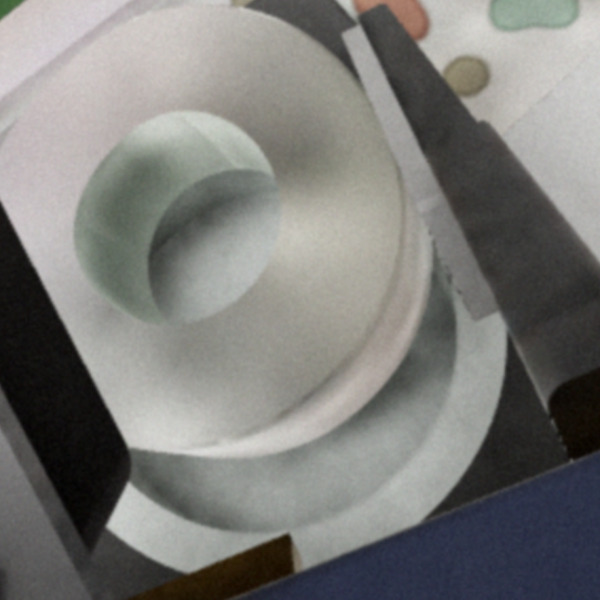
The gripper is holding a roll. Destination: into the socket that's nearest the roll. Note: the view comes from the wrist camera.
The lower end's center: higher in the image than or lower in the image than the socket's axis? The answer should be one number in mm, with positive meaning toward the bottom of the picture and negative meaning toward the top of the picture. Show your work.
Lower end at [235, 258], socket at [258, 331]
Gap along the axis ≈ 8.8 mm
Pushed straight in, it lands at [246, 274]
Its miss has a component of 57.2 px toward the top of the picture
Scale that way ≈ 5.5 px/mm
Offset = 57.2 / 5.5 = 10.4 mm
=> -10.4
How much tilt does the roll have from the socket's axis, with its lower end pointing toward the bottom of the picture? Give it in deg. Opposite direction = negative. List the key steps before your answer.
Lower end at [235, 258]
20 mm back along its center line: [195, 231]
If it were straight, that would be at [205, 216]
The difference has a component of 13.7 px toward the bottom of the picture
At about 6.11 px/mm, that's 13.7 / 6.11 = 2.2 mm
Its upper end leans asin(2.2 / 20) = 6° that way, so its lower end points toward the top of the picture
=> -6
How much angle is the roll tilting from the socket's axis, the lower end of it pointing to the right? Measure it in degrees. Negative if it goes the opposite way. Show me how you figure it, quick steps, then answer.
Lower end at [235, 258]
20 mm back along its center line: [195, 231]
If it were straight, that would be at [205, 216]
The difference has a component of 9.6 px to the left
At about 6.37 px/mm, that's 9.6 / 6.37 = 1.5 mm
Its upper end leans asin(1.5 / 20) = 4° that way, so its lower end points to the right
=> +4
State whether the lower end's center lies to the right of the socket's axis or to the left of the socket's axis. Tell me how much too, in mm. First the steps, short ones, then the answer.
Lower end at [235, 258], socket at [258, 331]
Gap along the axis ≈ 8.8 mm
Pushed straight in, it lands at [246, 274]
Its miss has a component of 10.8 px to the left
Scale that way ≈ 5.61 px/mm
Offset = 10.8 / 5.61 = 1.9 mm
=> left, 1.9 mm
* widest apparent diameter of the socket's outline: 388 px
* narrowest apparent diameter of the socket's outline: 367 px
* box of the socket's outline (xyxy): [75, 154, 456, 531]
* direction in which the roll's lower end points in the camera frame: [0.31, 0.25, 0.92]
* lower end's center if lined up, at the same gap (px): [247, 317]
